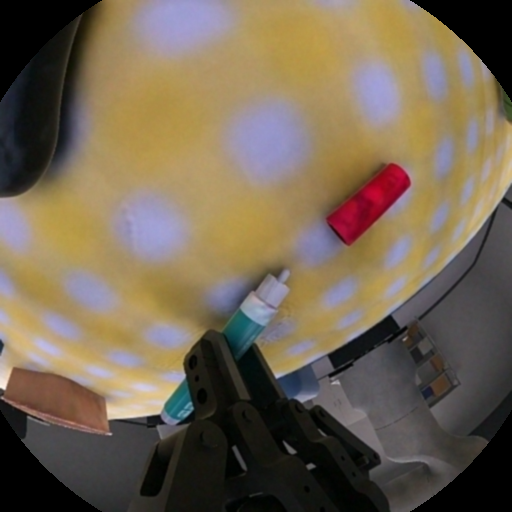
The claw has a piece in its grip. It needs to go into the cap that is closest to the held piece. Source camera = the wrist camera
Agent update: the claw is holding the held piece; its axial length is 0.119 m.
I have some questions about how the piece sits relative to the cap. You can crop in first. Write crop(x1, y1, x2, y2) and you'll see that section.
crop(220, 210, 380, 370)
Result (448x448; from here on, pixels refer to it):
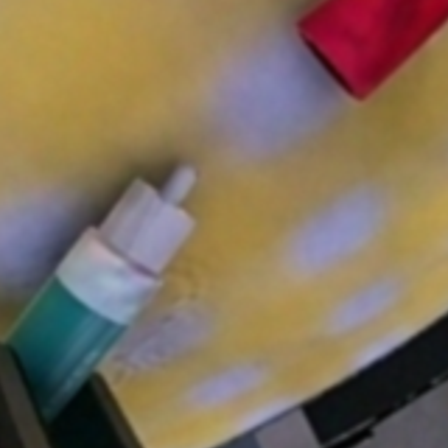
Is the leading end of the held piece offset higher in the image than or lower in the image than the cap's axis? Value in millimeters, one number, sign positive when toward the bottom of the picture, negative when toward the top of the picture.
-1.8
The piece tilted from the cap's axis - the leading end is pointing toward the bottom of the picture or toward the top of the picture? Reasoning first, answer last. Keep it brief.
Leading end at [193, 164]
30 mm back along its center line: [85, 308]
If it were straight, that would be at [65, 268]
The difference has a component of 42.8 px toward the bottom of the picture
At about 5.73 px/mm, that's 42.8 / 5.73 = 7.5 mm
Its back end leans asin(7.5 / 30) = 14° that way, so its leading end points toward the top of the picture
Final answer: up
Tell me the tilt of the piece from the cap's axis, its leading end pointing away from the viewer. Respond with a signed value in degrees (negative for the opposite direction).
13
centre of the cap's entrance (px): [327, 63]
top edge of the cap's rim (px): [298, 30]
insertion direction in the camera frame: [0.71, -0.64, -0.28]
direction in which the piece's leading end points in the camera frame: [0.59, -0.81, -0.01]
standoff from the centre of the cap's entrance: 27.0 mm
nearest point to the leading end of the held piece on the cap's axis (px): [200, 172]
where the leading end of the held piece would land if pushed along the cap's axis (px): [320, 55]
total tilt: 20°
